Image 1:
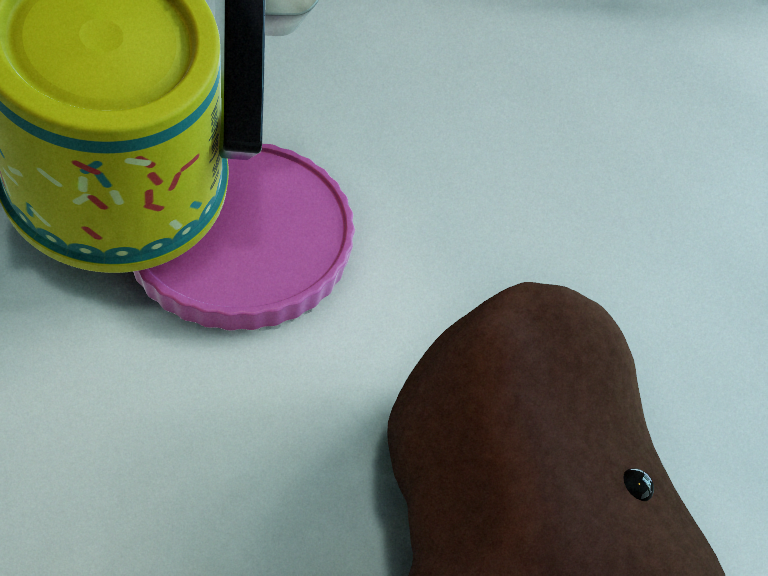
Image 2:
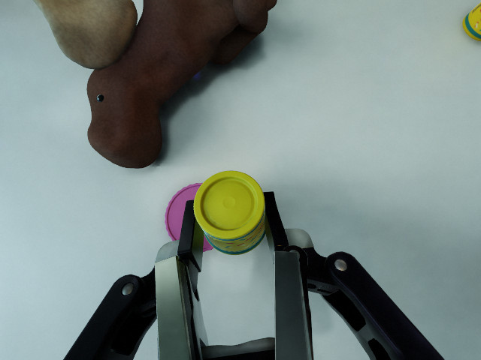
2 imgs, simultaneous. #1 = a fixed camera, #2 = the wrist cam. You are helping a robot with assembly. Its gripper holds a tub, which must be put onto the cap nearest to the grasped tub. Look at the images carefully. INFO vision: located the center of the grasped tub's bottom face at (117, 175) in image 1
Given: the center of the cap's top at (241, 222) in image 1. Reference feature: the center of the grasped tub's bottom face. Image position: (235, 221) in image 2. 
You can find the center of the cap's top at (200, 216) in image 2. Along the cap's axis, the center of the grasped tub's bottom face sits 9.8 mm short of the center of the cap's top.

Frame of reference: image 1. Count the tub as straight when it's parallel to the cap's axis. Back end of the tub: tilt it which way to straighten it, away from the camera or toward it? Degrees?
Away from the camera, 15°

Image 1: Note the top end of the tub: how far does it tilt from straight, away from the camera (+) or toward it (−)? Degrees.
-15°

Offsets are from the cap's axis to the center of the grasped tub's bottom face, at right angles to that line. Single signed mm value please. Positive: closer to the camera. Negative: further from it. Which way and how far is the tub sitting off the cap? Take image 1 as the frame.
-8
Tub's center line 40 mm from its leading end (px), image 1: (103, 58)
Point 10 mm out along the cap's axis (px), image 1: (241, 193)
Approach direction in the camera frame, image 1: [-0.16, 0.57, 0.81]
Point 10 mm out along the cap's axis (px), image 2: (198, 216)
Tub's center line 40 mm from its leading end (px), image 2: (230, 205)
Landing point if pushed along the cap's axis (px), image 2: (234, 220)
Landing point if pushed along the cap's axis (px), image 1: (123, 204)
